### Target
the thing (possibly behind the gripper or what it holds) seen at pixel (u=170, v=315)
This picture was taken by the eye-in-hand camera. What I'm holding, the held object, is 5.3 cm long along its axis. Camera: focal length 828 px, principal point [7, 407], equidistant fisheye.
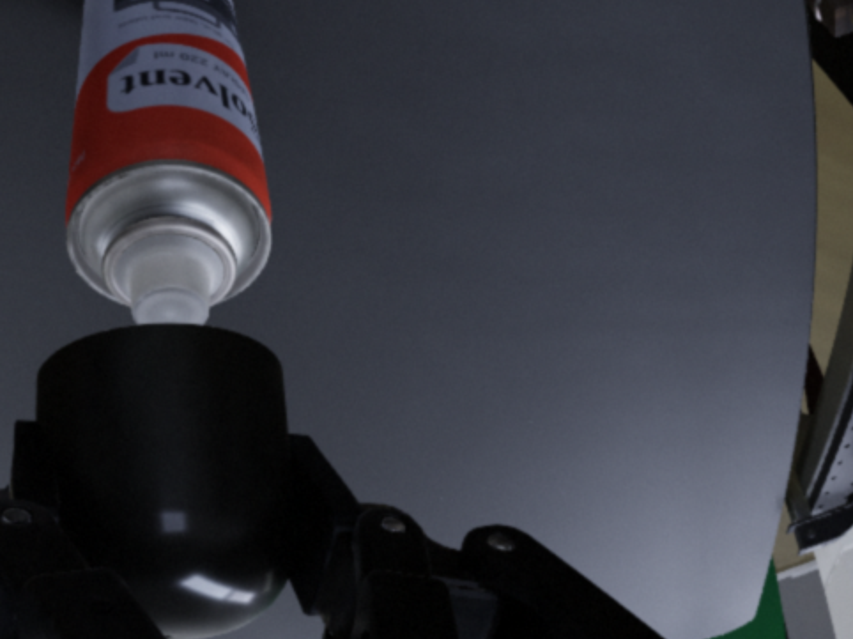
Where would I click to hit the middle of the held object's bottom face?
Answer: [159, 383]

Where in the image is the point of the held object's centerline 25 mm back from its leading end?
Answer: [163, 496]

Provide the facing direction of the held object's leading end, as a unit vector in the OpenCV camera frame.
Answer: [0.04, -0.92, 0.40]

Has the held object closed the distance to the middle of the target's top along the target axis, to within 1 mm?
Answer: no

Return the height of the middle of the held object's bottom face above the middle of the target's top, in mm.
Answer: 20.0

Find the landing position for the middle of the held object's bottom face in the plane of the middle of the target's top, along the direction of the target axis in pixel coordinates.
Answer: [159, 311]

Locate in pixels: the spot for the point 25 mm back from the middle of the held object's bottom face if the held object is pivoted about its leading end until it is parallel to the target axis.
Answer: [158, 487]

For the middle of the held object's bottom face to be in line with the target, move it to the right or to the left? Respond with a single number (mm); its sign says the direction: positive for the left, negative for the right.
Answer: -2.4

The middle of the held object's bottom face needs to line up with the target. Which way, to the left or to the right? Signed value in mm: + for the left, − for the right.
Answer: -2.4

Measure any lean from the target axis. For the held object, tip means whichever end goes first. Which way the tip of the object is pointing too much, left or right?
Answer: It points too much to the left.

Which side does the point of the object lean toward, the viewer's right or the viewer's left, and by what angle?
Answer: The viewer's left, 2°

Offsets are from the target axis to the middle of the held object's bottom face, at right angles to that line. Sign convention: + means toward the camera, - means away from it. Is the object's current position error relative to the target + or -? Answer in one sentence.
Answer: The error is +.

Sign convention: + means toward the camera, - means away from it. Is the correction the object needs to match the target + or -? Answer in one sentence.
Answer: The correction is -.

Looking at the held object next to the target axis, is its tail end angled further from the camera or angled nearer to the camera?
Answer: further

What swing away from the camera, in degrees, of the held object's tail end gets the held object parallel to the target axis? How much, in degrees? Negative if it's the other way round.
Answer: -11
